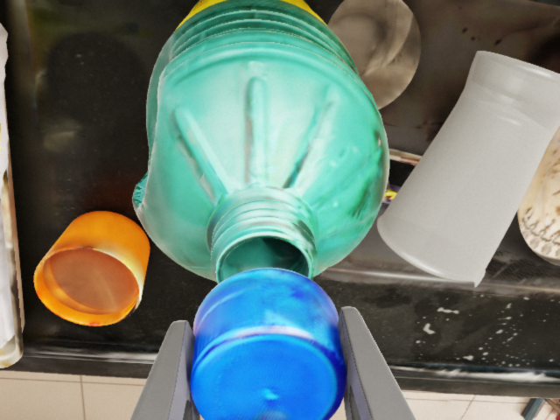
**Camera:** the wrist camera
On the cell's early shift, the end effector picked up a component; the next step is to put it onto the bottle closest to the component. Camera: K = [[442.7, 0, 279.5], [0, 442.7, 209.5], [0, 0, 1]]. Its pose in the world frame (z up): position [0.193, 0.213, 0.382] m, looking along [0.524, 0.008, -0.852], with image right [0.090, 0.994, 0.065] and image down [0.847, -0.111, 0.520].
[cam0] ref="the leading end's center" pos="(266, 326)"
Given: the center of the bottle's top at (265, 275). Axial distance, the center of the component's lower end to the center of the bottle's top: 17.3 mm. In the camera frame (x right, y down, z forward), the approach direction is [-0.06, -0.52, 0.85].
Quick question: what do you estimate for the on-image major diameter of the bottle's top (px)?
99
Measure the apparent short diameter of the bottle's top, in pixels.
77
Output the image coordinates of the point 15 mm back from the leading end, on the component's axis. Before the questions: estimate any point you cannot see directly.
(268, 373)
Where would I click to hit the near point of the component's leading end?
(263, 265)
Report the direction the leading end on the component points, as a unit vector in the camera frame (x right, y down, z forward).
[-0.06, -0.42, 0.91]
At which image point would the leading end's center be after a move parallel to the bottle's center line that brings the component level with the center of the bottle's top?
(264, 280)
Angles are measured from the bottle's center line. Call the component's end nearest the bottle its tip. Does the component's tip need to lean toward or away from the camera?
It needs to lean toward the camera.
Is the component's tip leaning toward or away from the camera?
It's leaning away from the camera.
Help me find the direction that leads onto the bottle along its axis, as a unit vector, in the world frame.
[0.00, 0.00, -1.00]
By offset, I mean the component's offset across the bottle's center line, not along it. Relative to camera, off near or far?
Far
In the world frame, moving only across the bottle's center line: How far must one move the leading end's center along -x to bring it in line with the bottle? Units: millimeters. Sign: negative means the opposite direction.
2
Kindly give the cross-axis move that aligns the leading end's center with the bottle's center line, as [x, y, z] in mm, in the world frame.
[-1.8, 0.5, 0.0]
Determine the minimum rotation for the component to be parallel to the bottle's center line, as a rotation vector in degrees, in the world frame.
[0, 7, 0]
